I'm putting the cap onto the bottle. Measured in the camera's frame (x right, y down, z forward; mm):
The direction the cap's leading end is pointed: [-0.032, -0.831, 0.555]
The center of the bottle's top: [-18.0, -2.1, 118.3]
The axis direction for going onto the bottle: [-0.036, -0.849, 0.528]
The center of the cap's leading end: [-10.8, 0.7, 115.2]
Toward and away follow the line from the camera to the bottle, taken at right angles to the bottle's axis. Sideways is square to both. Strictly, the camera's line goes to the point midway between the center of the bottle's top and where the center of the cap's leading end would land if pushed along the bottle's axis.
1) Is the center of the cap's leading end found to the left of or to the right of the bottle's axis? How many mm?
Right, 6.8 mm
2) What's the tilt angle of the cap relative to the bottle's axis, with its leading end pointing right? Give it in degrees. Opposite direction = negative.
0
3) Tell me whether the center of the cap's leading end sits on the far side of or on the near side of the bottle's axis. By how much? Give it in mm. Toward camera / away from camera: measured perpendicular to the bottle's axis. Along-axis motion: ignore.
Near side, 2.0 mm
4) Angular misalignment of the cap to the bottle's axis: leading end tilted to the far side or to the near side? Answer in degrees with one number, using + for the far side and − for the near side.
2
